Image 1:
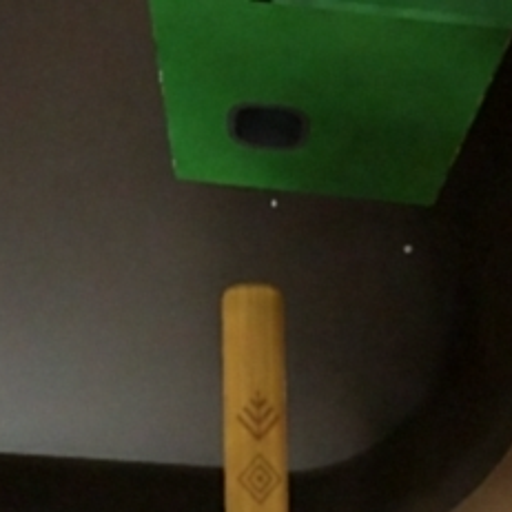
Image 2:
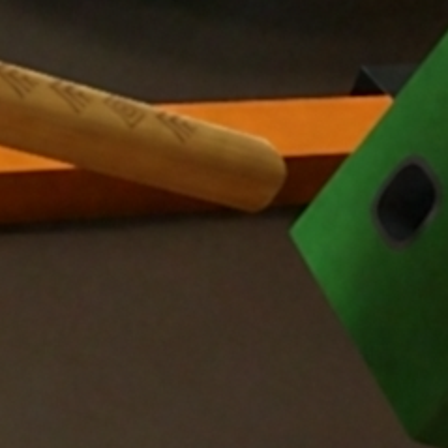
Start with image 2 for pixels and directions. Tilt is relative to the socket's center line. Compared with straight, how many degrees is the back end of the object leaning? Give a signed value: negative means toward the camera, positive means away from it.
-6°
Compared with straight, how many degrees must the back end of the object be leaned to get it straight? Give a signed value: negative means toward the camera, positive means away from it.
+6°
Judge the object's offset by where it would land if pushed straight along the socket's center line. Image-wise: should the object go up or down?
Up
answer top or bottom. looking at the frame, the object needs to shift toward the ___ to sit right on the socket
top
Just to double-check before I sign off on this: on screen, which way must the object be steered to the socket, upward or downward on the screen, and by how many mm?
Upward, 3 mm
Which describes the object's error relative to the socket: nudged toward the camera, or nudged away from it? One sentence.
It's nudged away from the camera.
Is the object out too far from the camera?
Yes
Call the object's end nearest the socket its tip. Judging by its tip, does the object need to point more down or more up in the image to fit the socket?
down
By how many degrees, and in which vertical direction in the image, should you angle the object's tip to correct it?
3° down
